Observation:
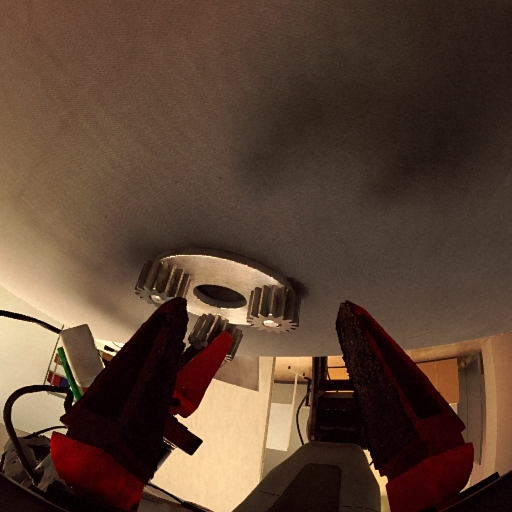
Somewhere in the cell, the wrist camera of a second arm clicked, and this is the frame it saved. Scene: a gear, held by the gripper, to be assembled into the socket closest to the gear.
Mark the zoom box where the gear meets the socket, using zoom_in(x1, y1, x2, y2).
zoom_in(160, 250, 280, 370)
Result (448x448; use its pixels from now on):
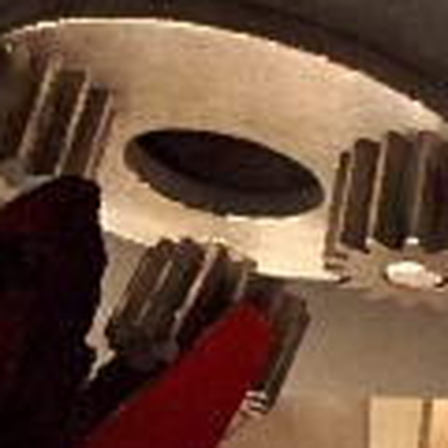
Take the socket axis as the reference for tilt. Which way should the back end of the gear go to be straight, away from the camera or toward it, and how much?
Away from the camera, 4.7 degrees.
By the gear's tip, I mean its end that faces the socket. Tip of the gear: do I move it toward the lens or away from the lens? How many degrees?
Toward the lens, 4.7°
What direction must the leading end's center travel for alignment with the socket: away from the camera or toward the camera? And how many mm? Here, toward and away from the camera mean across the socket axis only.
Hard to tell from this view: probably between 11.0 mm toward and 0.0 mm. I'd look again from closer, or from another side.
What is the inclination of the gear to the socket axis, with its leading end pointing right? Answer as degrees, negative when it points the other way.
12.4
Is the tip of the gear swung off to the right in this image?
Yes.
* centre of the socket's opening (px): (222, 179)
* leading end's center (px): (228, 285)
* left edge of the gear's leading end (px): (148, 248)
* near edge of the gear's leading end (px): (239, 251)
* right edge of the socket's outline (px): (322, 202)
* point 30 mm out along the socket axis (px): (196, 292)
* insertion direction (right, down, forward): [0.15, -0.82, 0.55]
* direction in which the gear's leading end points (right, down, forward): [0.34, -0.71, 0.62]
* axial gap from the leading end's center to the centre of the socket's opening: 25.8 mm
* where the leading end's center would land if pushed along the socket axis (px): (250, 188)
